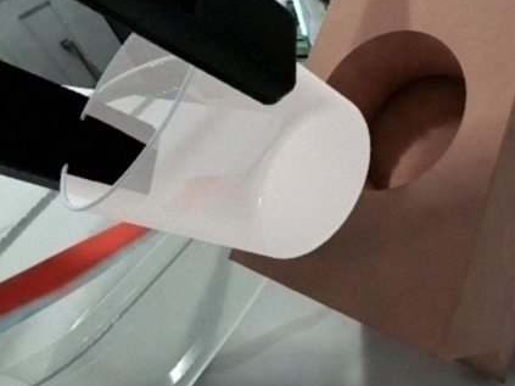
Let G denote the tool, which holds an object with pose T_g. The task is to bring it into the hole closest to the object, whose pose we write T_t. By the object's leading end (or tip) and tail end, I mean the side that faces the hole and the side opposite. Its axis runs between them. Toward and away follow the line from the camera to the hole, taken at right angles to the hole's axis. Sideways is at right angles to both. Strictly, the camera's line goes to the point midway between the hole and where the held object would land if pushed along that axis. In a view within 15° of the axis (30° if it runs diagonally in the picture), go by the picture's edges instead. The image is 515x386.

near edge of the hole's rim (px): (453, 140)
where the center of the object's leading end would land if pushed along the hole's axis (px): (325, 182)
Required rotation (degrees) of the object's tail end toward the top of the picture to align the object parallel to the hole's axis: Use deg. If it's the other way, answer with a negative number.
0.0
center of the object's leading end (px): (311, 176)
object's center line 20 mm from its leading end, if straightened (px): (258, 154)
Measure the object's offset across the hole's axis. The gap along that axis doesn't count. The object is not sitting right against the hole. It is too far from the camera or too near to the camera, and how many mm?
Too far from the camera, by 4 mm.
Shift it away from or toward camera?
Toward
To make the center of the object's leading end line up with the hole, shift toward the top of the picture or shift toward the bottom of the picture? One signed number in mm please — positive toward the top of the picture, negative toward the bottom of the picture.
26
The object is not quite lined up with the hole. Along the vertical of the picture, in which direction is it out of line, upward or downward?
Downward
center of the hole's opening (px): (384, 106)
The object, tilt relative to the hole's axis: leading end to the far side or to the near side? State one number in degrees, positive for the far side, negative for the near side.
-13.2
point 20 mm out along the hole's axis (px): (344, 74)
